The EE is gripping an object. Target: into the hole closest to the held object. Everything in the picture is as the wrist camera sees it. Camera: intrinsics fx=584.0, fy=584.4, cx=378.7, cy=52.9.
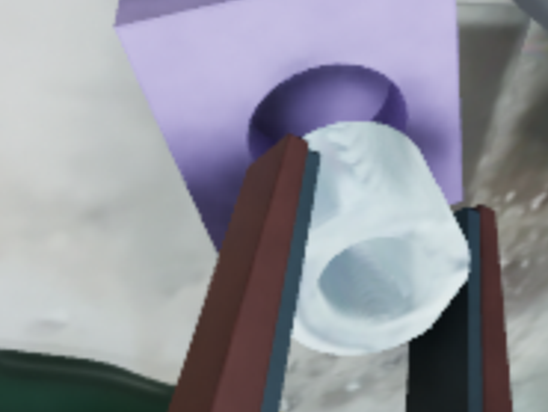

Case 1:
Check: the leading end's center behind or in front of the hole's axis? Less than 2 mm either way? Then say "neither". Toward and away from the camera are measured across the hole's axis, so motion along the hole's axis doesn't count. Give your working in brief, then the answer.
Leading end at (348, 192), hole at (330, 130)
Gap along the axis ≈ 17.7 mm
Pushed straight in, it lands at (333, 140)
Its miss has a component of 10.8 px away from the viewer
Scale that way ≈ 2.89 px/mm
Offset = 10.8 / 2.89 = 3.7 mm
So: Behind

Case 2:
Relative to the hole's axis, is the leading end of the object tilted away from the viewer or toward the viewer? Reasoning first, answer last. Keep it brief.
If it were straight, the object would be seen about 49° from end-on
It's seen about 39° from end-on
Its tail end leans 49 - 39 = 10° toward the viewer, so its leading end points away from the viewer
So: Away

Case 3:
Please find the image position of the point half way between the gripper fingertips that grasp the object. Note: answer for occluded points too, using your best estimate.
(373, 196)

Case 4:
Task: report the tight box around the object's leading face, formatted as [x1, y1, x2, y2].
[264, 121, 426, 256]

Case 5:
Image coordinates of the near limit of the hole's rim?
(311, 67)

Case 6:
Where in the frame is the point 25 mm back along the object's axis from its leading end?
(371, 273)

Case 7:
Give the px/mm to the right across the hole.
4.0

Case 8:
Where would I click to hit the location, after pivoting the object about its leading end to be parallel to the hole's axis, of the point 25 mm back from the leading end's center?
(375, 287)

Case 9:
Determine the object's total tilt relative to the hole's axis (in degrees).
10 degrees
